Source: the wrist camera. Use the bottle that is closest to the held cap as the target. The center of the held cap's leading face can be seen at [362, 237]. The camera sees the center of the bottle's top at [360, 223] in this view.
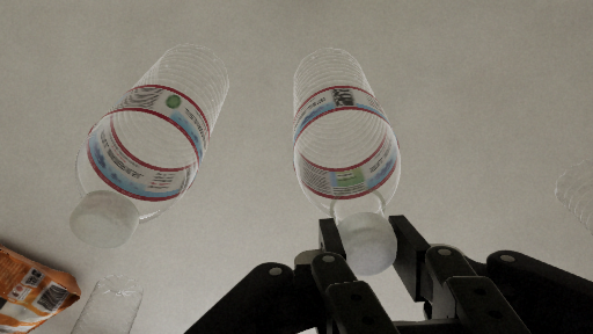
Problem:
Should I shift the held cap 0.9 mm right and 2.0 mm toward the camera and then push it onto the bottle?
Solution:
No. Swing the held cap's tail end 3° left and 8° away from the camera, pivoting on its leading end. Then make that move, and slide it straight on.

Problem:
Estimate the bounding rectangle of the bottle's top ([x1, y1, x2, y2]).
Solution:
[337, 205, 384, 240]

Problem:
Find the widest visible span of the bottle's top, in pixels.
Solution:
48 px

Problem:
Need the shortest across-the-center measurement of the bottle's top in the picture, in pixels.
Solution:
35 px

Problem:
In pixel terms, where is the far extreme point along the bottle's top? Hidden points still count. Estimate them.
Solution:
[364, 239]

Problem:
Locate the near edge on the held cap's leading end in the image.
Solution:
[356, 212]

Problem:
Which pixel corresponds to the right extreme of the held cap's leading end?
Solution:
[392, 230]

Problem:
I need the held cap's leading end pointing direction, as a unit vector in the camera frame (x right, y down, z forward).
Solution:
[-0.04, -0.44, 0.90]

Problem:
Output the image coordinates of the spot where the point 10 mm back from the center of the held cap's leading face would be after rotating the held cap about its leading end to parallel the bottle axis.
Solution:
[366, 254]

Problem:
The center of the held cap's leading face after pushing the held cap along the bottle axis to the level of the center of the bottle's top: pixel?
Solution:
[359, 226]

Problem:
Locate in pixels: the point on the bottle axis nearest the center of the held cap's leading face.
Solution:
[363, 233]
